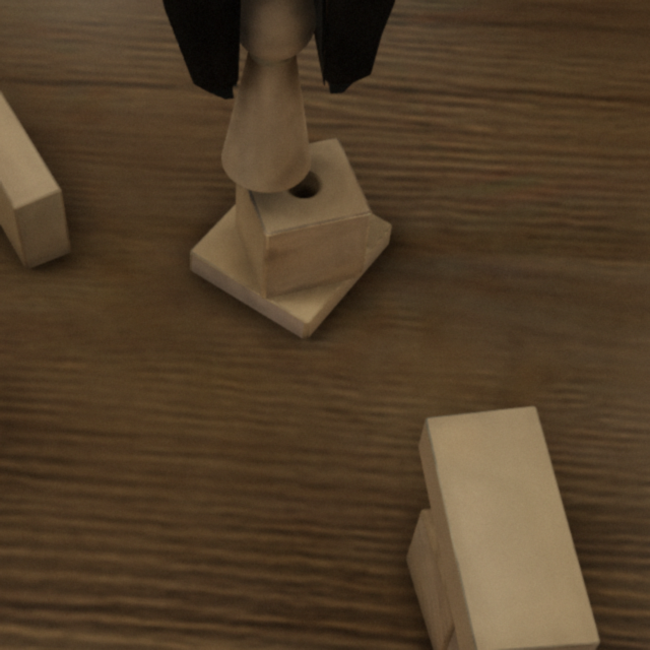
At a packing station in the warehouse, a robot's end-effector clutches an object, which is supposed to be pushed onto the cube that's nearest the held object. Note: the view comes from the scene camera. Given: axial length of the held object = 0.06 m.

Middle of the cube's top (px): (303, 184)
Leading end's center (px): (266, 160)
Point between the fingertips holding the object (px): (276, 62)
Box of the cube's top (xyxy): [234, 135, 373, 236]
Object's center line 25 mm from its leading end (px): (269, 93)
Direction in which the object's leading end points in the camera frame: [-0.08, 0.58, 0.81]
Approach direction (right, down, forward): [-0.07, 0.57, 0.82]
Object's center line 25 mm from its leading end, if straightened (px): (268, 94)
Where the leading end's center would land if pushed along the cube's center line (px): (265, 180)

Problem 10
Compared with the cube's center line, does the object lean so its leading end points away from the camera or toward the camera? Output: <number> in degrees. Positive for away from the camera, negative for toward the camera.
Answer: -1.2
